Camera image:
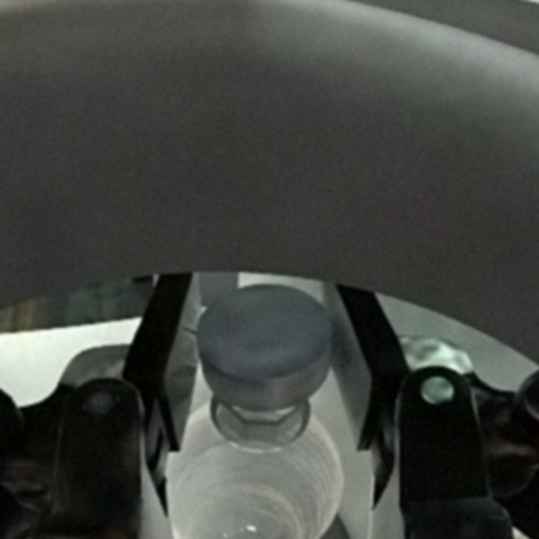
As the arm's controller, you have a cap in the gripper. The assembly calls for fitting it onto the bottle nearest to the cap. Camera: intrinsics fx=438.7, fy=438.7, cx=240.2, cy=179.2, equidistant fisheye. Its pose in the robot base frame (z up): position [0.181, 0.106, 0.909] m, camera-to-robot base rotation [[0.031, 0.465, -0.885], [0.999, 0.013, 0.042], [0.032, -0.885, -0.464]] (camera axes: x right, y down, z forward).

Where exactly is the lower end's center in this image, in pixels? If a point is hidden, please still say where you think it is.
(265, 360)
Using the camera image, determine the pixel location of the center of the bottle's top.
(262, 391)
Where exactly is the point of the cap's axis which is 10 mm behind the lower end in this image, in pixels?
(263, 329)
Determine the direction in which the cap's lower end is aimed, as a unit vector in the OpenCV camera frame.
[0.08, 0.90, 0.44]
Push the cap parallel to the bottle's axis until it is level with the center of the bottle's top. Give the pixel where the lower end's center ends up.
(260, 408)
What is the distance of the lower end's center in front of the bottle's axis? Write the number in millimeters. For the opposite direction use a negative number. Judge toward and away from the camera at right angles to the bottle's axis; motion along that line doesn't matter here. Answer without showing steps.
5
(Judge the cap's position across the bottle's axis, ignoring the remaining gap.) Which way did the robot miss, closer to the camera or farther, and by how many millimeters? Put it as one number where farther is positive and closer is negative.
-5 mm
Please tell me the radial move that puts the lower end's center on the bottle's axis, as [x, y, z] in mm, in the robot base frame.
[-5.3, 0.9, 0.0]
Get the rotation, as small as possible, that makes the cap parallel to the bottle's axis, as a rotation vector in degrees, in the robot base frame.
[-6, 2, 0]
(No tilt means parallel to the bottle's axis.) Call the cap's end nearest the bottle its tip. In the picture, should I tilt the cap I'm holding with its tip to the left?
Yes
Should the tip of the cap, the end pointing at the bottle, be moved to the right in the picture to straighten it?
No
